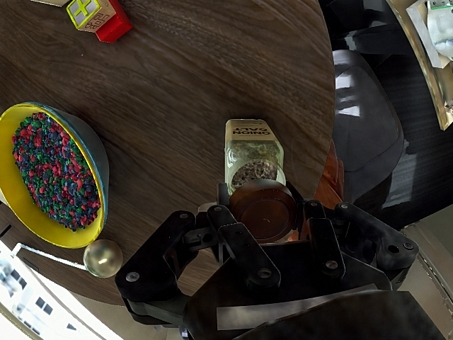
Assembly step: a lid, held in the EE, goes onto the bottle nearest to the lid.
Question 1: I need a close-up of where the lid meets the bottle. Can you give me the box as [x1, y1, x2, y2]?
[200, 130, 330, 260]
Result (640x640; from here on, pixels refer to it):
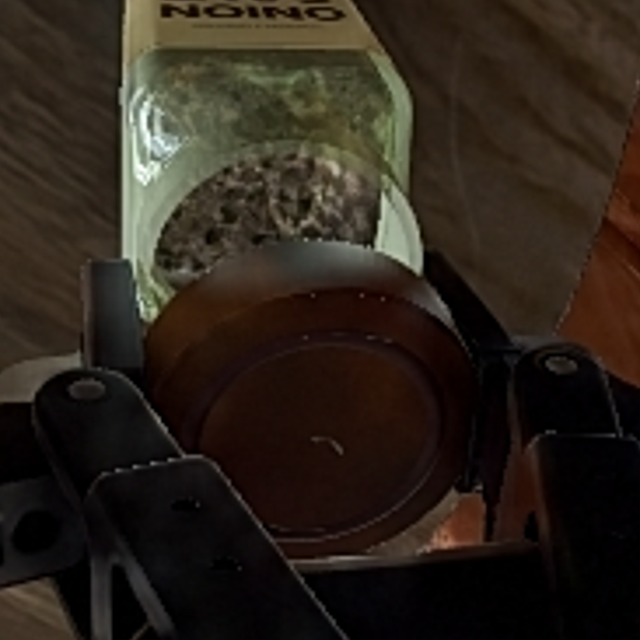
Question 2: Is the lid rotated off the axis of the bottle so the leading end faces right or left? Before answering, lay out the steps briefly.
Leading end at (298, 386)
10 mm back along its center line: (312, 432)
If it were straight, that would be at (307, 432)
The difference has a component of 4.3 px right
At about 7.91 px/mm, that's 4.3 / 7.91 = 0.5 mm
Its tail end leans asin(0.5 / 10) = 3° that way, so its leading end points left
Final answer: left
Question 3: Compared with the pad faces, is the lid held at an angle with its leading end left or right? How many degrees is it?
0°
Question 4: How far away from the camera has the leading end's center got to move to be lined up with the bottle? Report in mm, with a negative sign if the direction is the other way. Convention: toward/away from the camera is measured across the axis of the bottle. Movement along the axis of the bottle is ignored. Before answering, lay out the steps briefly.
Leading end at (298, 386), bottle at (281, 273)
Gap along the axis ≈ 7.3 mm
Pushed straight on, it lands at (291, 356)
Its miss has a component of 83.2 px away from the camera
Scale that way ≈ 6.19 px/mm
Offset = 83.2 / 6.19 = 13.4 mm
Final answer: -13.4
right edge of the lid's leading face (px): (459, 343)
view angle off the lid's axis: 38°
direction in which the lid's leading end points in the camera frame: [-0.05, -0.44, 0.90]
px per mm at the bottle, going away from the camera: 6.5
